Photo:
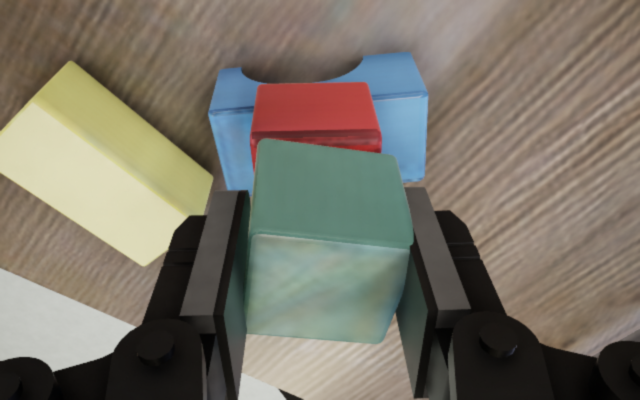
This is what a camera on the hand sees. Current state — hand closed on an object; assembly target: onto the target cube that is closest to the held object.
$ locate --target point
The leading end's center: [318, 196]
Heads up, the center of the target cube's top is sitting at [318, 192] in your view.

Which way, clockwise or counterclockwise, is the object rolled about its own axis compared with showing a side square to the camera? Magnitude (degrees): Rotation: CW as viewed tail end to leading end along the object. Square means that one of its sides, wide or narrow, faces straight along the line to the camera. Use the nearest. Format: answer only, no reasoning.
clockwise, 12 deg

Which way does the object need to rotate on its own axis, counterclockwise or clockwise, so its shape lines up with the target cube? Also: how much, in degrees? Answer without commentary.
counterclockwise, 11 deg

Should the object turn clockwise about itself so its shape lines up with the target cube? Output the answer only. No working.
no

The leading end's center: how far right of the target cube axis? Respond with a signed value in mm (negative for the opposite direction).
+0.1

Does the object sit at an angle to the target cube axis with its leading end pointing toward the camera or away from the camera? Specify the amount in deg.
toward, 4 deg

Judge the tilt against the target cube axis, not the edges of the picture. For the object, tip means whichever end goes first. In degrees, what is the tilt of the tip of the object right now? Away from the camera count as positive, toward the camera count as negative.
-4°

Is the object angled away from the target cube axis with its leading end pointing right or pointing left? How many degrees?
0 deg

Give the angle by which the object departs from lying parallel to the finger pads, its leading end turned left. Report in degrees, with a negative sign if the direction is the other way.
0

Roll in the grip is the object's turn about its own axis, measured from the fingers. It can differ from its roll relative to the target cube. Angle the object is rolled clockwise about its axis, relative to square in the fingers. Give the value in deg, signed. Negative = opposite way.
+10

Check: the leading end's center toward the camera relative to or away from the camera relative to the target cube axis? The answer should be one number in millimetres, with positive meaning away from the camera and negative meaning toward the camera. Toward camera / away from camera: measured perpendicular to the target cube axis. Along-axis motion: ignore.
+0.3

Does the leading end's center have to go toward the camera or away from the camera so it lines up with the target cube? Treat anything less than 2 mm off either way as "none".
none
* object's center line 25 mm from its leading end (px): [322, 279]
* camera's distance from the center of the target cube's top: 12.0 cm
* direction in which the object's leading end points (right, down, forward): [-0.03, -0.64, 0.77]
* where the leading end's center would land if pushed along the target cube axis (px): [318, 193]
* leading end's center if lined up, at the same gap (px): [318, 195]
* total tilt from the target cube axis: 4 deg
